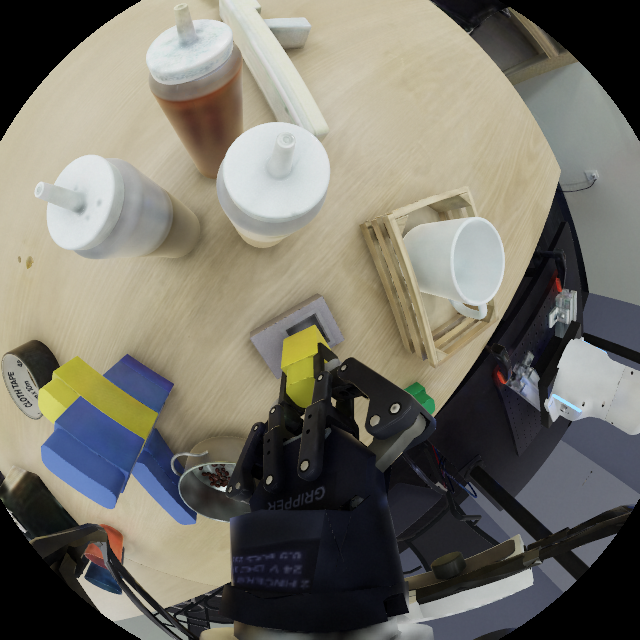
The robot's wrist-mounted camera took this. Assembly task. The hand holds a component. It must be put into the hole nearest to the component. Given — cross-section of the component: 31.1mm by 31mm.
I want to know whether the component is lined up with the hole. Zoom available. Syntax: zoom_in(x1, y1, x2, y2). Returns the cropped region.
zoom_in(240, 300, 360, 420)
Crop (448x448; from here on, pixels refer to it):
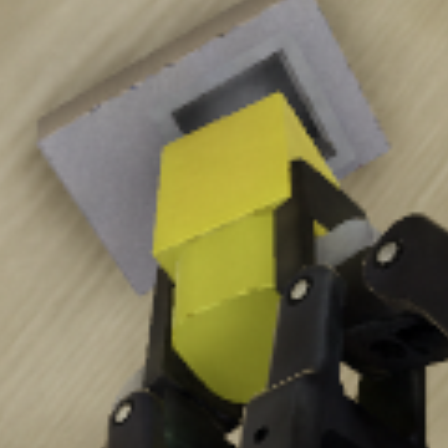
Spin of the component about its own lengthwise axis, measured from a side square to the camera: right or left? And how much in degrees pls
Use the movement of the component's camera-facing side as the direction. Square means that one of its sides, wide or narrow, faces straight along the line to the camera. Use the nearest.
27° left
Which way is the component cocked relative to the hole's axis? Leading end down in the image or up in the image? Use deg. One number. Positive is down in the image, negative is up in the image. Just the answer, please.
-16
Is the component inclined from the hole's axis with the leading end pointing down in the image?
no
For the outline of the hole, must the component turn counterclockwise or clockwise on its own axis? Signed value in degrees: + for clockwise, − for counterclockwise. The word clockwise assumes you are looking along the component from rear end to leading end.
2
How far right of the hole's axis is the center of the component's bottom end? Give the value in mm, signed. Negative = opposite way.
-4.8
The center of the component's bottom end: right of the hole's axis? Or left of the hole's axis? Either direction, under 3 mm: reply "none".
left
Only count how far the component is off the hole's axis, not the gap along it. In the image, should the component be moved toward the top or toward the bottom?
Top
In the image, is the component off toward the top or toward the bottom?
Bottom
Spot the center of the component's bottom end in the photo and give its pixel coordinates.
(252, 168)
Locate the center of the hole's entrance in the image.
(255, 134)
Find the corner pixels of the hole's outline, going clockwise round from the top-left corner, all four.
(168, 114), (282, 48), (338, 153), (230, 217)
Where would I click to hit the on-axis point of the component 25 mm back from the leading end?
(255, 237)
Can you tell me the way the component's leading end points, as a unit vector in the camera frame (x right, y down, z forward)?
[-0.06, -0.50, 0.86]
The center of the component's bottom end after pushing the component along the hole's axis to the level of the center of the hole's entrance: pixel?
(237, 144)
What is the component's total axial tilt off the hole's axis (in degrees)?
19
